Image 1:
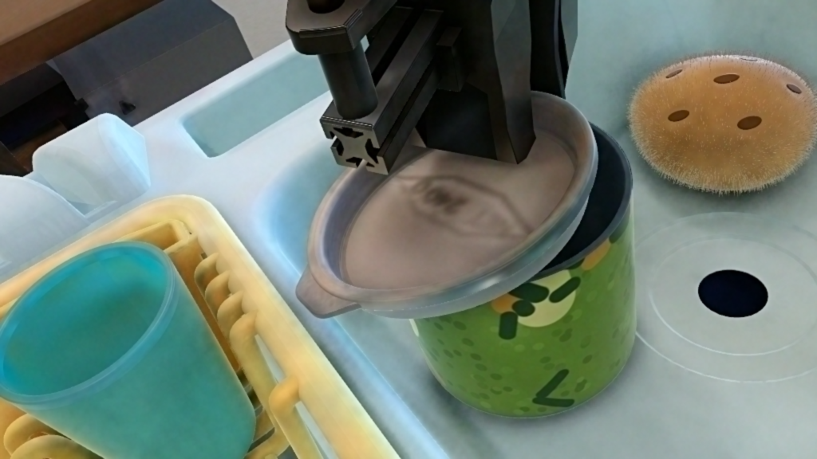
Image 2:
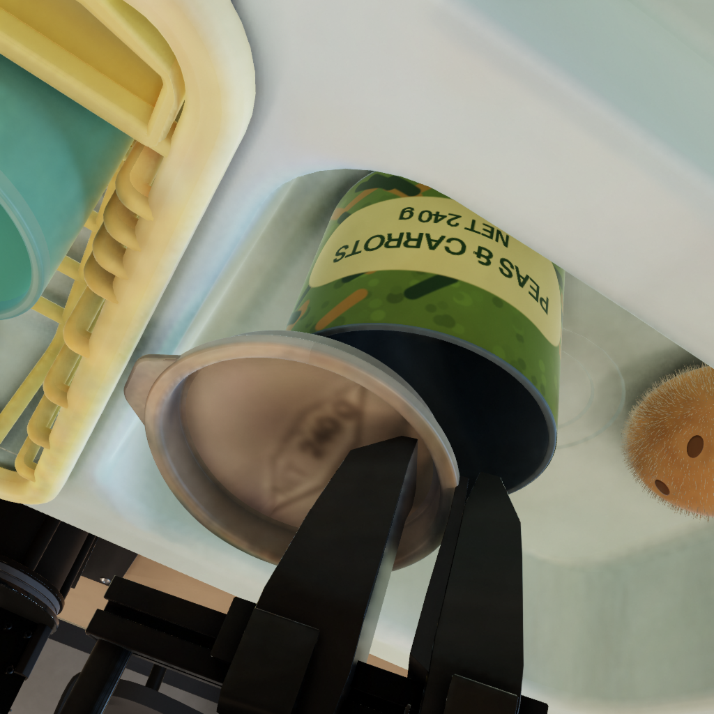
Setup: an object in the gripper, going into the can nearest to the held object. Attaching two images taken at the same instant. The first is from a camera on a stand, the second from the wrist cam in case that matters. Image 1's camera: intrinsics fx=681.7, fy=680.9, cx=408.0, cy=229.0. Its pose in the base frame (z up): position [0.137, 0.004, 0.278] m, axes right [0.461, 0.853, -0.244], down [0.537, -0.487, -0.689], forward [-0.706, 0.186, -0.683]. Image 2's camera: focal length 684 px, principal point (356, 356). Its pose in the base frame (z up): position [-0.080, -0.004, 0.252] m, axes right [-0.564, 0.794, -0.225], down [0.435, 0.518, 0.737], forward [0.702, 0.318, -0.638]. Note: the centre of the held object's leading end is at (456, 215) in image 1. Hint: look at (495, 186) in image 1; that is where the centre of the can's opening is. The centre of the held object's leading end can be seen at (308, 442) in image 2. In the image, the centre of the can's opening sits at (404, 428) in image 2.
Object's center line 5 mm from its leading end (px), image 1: (448, 199)
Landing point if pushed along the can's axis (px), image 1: (464, 241)
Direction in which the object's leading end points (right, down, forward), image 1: [0.42, 0.70, 0.58]
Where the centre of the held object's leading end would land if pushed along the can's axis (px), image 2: (319, 411)
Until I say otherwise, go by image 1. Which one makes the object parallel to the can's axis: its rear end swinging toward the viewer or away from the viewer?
Toward
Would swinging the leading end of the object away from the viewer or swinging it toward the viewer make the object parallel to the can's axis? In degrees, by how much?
Away, 6 deg
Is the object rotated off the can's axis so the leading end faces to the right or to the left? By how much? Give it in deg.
Right, 10 deg
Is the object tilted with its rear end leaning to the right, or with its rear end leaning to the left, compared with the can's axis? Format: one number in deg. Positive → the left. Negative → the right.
10
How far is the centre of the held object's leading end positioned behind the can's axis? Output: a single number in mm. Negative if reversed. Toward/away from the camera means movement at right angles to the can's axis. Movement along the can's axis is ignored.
-15.8
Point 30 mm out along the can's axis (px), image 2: (374, 557)
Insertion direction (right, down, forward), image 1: [0.24, 0.69, 0.68]
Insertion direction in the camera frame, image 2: [0.23, -0.74, 0.64]
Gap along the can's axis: 8.4 mm
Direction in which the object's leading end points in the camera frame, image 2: [0.23, -0.59, 0.78]
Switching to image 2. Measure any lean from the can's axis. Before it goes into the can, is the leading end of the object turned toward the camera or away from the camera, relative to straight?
away
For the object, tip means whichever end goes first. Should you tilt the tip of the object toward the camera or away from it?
toward
